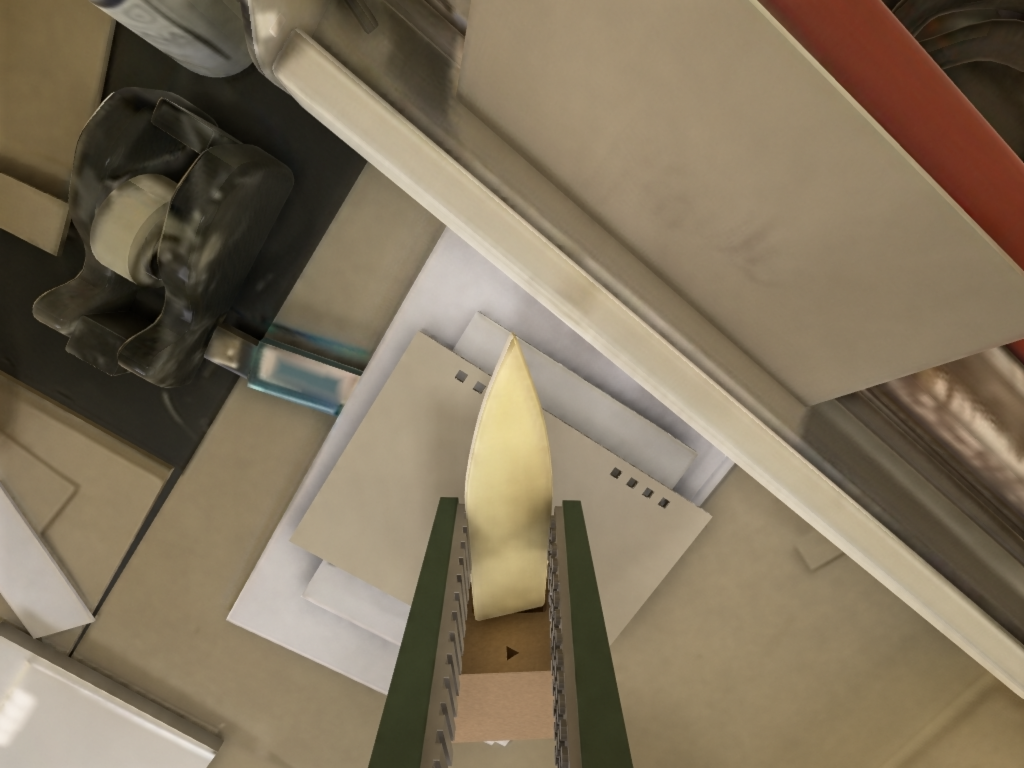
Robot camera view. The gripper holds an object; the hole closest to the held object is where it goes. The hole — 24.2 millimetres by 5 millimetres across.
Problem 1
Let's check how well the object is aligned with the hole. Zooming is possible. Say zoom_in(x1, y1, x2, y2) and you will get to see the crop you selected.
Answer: zoom_in(340, 390, 670, 720)
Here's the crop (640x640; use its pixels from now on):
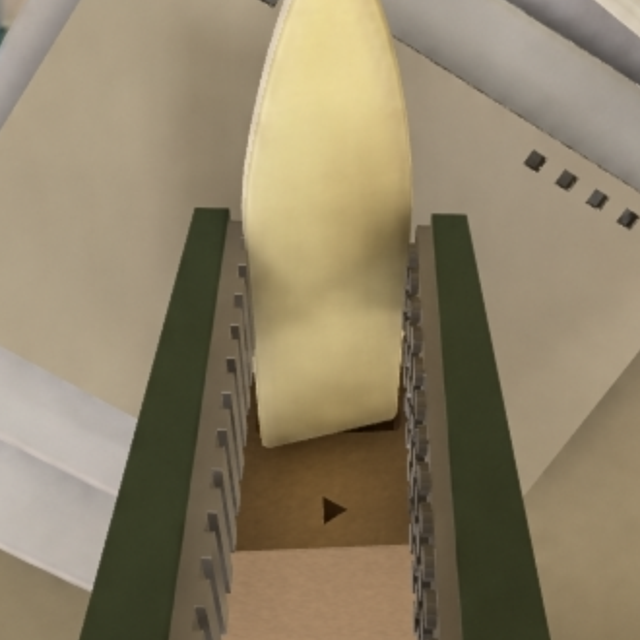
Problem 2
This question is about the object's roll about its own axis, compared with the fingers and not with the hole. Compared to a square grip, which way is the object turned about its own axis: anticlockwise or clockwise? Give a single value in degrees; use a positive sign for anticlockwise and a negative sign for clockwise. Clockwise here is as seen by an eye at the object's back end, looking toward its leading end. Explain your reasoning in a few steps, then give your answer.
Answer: Across its leading end, its midline runs from [261, 442] to [394, 410]
Square in the fingers, that would run from [260, 424] to [397, 427]
So it's rolled about 15° anticlockwise
Final answer: 15
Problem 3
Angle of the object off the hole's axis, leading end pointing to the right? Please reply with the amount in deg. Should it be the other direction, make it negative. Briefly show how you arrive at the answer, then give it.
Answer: Leading end at [328, 426]
50 mm back along its center line: [329, 217]
If it were straight, that would be at [322, 200]
The difference has a component of 6.2 px to the right
At about 7.4 px/mm, that's 6.2 / 7.4 = 0.8 mm
Its back end leans asin(0.8 / 50) = 1° that way, so its leading end points to the left
Final answer: -1
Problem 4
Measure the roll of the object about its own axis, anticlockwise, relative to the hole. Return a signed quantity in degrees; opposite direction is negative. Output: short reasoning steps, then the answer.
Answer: Across its leading end, its midline runs from [261, 442] to [394, 410]
Matched to the hole, that would run from [260, 428] to [397, 424]
So it's rolled about 12° anticlockwise
Final answer: 12
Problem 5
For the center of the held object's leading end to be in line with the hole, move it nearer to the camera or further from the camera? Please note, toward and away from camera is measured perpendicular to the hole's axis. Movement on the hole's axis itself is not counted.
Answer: further
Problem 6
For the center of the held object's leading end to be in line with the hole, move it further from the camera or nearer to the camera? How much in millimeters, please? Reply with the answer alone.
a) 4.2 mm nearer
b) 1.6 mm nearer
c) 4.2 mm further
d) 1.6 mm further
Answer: d
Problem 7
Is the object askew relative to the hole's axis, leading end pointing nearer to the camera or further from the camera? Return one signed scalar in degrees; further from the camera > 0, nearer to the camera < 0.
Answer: 4
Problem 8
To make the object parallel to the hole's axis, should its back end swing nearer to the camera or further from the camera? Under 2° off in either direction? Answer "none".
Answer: further
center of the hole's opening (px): [328, 419]
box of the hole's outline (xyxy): [255, 403, 402, 436]
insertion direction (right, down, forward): [0.02, 0.86, 0.51]
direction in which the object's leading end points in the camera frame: [0.00, 0.83, 0.56]
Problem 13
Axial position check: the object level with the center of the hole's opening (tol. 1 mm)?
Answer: yes
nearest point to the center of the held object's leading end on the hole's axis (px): [328, 417]
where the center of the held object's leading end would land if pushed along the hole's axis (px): [329, 428]
